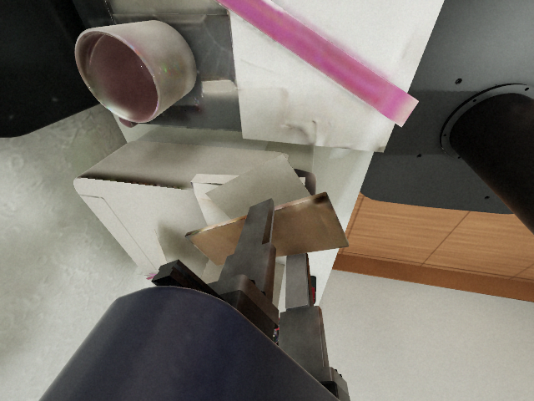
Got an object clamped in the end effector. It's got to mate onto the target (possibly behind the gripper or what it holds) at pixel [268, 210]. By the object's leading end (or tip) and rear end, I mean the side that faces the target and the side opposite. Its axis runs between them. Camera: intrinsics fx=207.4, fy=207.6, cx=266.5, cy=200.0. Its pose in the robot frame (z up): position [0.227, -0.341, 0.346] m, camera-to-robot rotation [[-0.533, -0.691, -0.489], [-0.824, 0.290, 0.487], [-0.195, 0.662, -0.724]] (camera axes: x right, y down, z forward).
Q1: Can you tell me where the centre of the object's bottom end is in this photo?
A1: (259, 236)
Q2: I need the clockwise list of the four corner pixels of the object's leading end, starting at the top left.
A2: (186, 231), (326, 190), (348, 241), (218, 264)
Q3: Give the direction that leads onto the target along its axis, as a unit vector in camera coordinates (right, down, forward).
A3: [0.19, -0.66, 0.72]
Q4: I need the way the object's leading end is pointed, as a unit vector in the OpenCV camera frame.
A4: [0.20, -0.61, 0.76]
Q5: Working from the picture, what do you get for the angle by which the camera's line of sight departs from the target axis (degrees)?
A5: 46°
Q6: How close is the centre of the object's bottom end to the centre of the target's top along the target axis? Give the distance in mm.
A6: 42.9 mm
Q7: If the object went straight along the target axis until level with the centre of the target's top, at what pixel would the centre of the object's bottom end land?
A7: (268, 203)
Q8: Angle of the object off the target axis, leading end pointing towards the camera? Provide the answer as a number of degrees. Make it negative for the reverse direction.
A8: -3
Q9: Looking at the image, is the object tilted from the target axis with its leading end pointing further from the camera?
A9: Yes
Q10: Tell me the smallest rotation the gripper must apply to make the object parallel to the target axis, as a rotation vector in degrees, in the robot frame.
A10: [-1, -3, 0]
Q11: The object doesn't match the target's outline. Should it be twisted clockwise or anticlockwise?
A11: anticlockwise
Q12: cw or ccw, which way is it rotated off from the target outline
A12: cw
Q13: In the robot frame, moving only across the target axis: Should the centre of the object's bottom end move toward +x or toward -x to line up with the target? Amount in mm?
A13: -x, 8.1 mm
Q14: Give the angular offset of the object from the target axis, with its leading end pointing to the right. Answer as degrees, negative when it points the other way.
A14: +1
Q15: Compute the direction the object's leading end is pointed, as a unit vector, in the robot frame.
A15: [-0.06, 0.02, -1.00]
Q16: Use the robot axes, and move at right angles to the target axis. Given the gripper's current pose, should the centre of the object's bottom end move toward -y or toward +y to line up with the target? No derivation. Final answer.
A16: +y
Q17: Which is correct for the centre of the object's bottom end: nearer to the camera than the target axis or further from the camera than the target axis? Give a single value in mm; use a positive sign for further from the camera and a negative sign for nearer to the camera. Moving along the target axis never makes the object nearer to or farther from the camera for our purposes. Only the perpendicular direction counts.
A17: -9.9
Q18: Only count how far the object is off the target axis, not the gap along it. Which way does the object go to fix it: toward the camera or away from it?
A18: Away from the camera, 9.9 mm.
